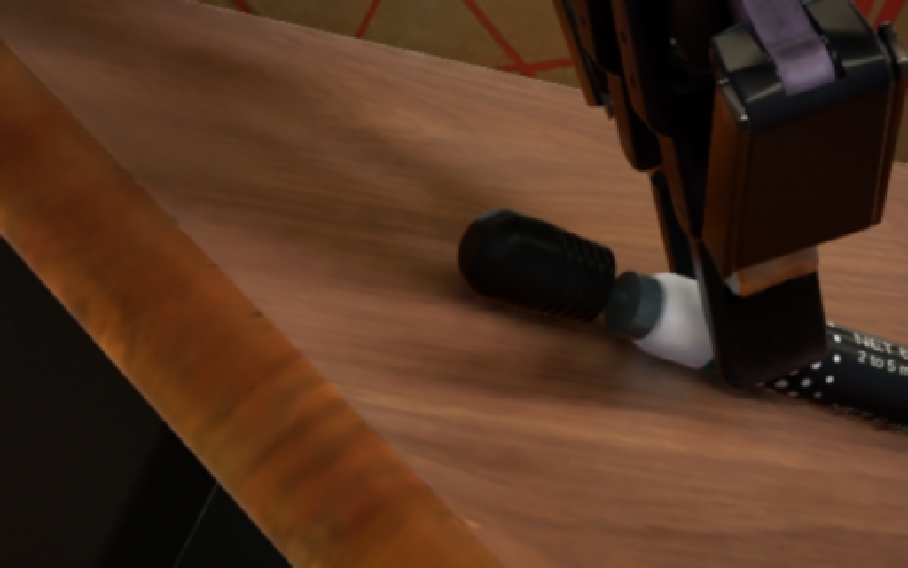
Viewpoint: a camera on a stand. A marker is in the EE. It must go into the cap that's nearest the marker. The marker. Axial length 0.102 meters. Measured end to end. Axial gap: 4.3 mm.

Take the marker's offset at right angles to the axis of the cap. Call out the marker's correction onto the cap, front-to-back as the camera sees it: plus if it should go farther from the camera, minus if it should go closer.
-1.1 mm
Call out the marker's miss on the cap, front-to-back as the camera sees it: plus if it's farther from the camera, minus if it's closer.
+1.1 mm
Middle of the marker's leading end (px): (606, 297)
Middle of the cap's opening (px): (593, 285)
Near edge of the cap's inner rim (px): (611, 290)
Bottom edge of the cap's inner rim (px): (581, 320)
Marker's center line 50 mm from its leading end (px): (812, 360)
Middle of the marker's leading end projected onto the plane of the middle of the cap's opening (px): (588, 291)
